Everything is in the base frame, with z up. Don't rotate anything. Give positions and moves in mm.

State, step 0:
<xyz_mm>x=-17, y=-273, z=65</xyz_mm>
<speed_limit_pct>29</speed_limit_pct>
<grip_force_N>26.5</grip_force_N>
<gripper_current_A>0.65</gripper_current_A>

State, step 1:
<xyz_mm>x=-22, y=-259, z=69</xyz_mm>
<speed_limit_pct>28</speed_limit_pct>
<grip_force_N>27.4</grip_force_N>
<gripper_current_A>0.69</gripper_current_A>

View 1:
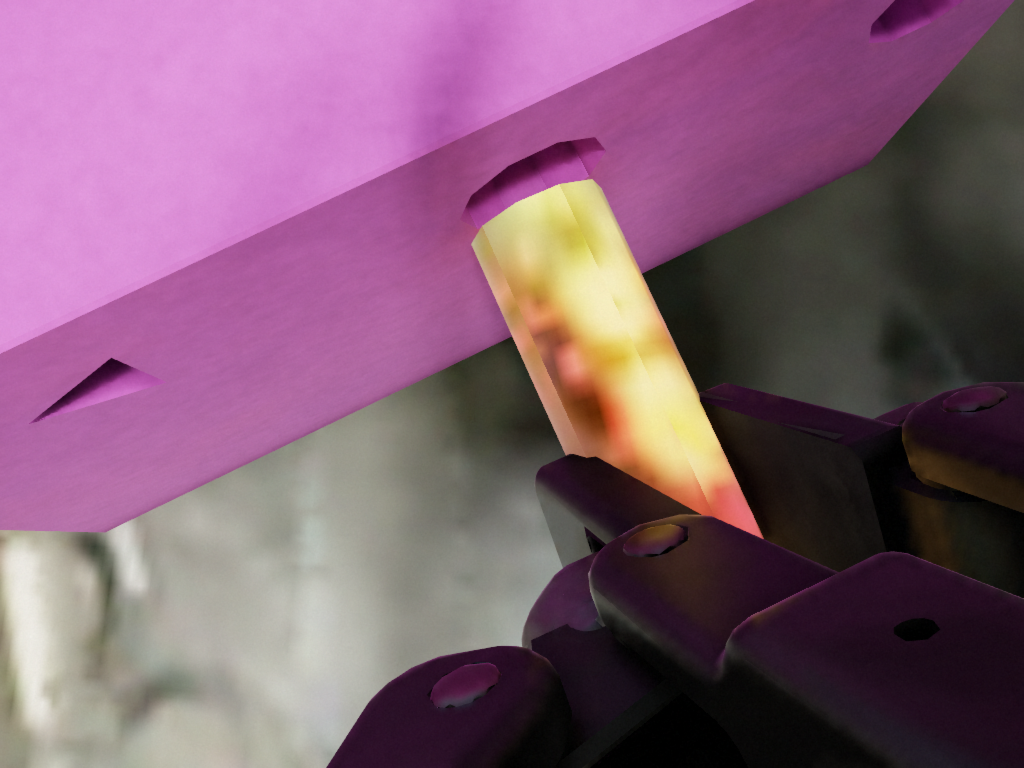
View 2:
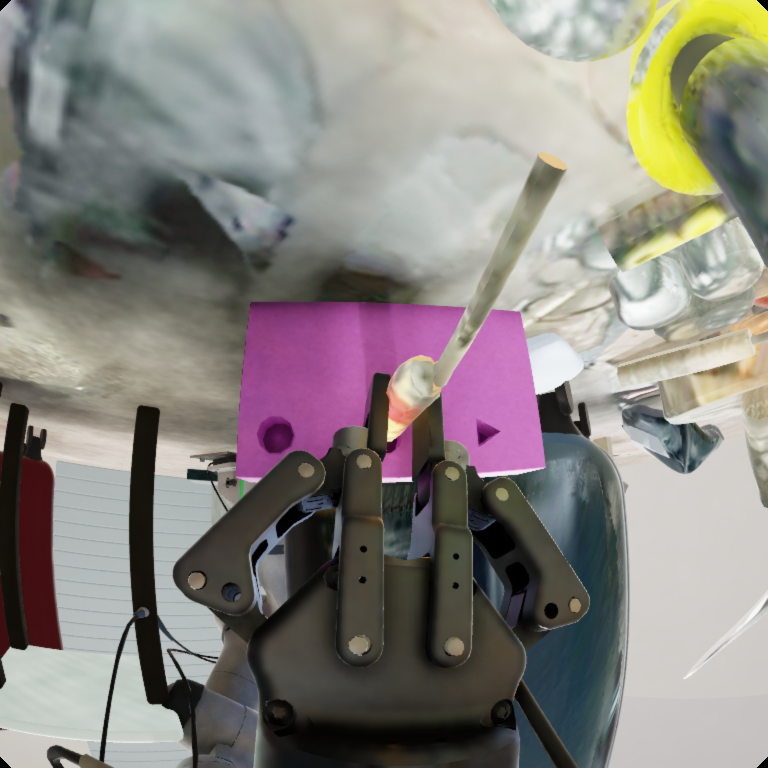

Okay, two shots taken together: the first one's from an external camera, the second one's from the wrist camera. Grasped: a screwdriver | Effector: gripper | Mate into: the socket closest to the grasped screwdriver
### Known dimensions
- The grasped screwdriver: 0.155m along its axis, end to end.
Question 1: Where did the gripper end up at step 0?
x=-17, y=-273, z=65

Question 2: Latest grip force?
27.4 N
